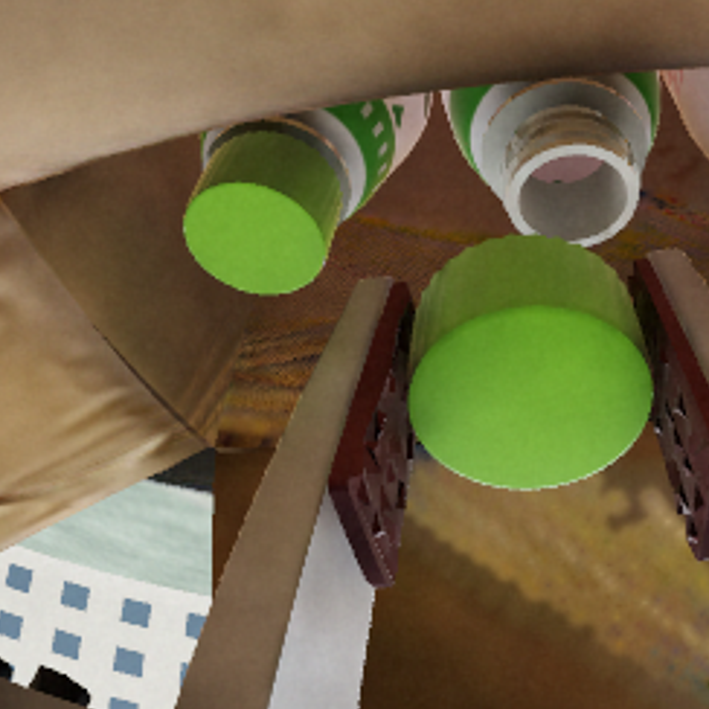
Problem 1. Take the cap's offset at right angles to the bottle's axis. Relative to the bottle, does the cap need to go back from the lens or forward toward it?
Back from the lens, 4 mm.

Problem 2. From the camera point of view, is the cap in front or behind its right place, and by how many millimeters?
In front, 4 mm

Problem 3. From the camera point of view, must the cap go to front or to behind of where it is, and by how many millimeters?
To behind, 4 mm

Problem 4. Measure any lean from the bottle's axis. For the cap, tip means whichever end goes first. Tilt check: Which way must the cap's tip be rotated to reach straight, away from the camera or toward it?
The tip must be rotated 16° toward the camera.

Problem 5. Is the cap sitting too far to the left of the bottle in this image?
Yes
